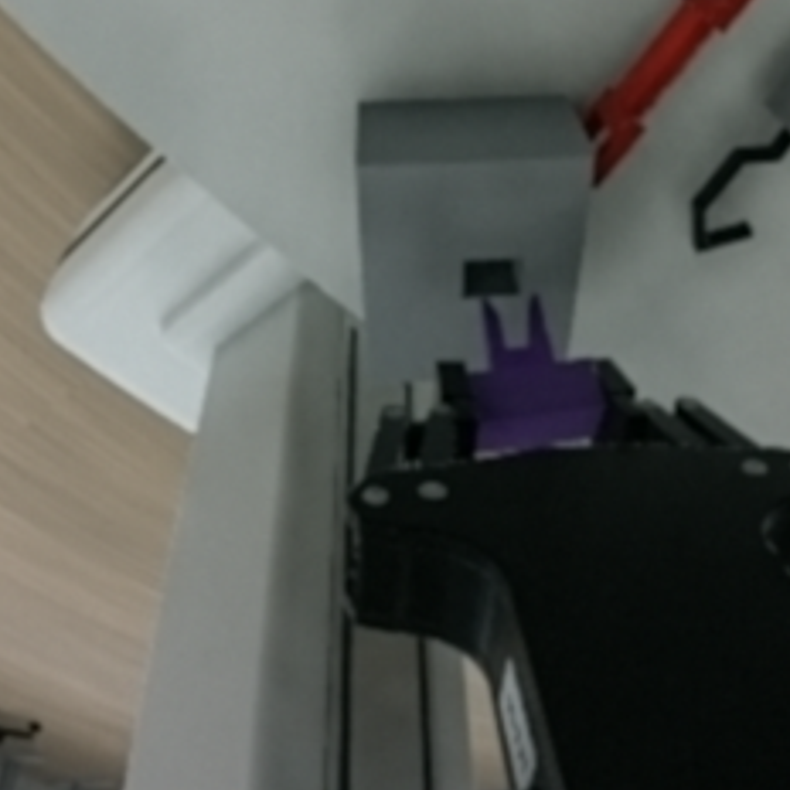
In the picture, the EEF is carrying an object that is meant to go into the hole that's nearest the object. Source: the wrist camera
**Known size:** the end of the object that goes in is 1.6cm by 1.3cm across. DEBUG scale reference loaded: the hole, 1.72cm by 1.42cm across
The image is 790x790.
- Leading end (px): [510, 313]
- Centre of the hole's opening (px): [492, 278]
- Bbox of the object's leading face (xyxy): [480, 292, 538, 333]
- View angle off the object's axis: 43°
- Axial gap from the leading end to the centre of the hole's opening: 9 mm
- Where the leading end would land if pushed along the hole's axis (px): [505, 293]
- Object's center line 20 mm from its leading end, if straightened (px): [520, 362]
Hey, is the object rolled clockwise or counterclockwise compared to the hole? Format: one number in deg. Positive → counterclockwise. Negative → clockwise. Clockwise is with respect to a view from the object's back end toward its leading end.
4
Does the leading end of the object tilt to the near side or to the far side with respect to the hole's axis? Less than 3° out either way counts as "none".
none
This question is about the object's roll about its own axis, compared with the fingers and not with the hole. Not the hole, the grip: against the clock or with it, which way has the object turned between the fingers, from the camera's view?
against
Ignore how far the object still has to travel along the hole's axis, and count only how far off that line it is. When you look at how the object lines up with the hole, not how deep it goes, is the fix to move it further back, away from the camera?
No
